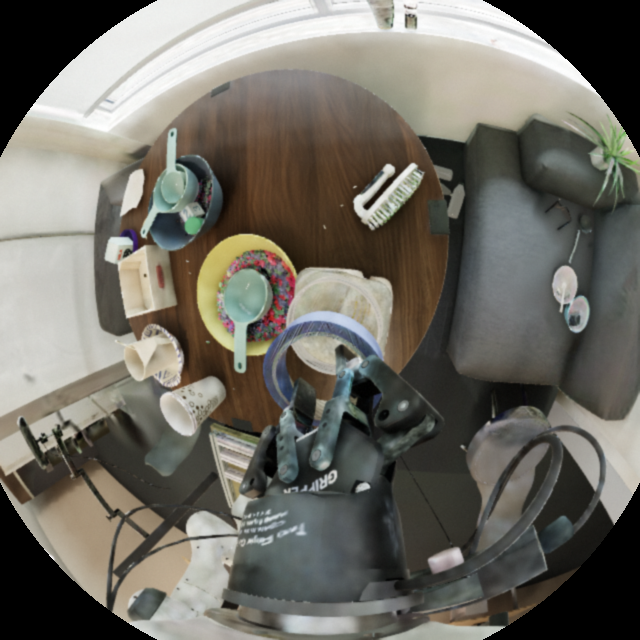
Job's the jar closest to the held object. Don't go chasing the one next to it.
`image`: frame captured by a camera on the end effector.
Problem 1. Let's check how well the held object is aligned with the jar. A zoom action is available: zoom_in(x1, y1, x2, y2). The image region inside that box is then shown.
zoom_in(170, 220, 450, 500)
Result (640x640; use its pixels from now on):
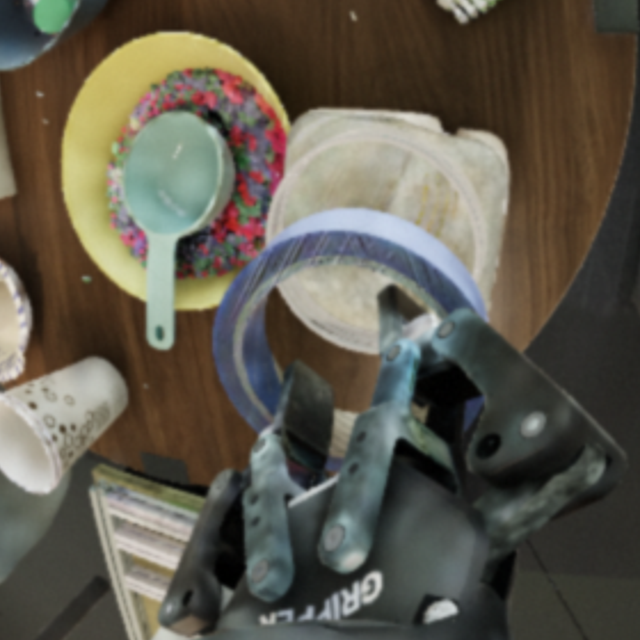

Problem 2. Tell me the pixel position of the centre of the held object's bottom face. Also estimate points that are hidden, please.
(357,333)

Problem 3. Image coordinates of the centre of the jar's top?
(368,249)

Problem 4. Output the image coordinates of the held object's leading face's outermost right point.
(488,339)

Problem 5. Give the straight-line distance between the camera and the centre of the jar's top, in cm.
21.8 cm

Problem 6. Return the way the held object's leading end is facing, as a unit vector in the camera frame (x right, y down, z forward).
[0.19, -0.30, 0.94]

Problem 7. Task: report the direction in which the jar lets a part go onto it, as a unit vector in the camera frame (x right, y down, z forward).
[0.28, -0.20, 0.94]

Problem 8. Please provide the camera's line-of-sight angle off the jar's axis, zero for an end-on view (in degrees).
19°

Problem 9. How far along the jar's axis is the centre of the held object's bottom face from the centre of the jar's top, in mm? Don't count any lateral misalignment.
Can't tell exactly from this far: probably 0 to 22 mm. A closer look would settle it.

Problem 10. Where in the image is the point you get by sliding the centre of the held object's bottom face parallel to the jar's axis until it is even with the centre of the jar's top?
(366,321)

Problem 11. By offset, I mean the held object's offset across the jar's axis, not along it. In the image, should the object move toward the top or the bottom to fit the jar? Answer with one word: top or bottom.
top

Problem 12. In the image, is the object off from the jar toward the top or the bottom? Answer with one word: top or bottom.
bottom

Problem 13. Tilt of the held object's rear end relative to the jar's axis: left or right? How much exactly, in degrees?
Right, 5°

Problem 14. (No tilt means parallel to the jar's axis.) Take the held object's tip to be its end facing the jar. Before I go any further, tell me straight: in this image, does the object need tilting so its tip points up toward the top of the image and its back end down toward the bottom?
No

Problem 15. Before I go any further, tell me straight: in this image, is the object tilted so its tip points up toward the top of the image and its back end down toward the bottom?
Yes
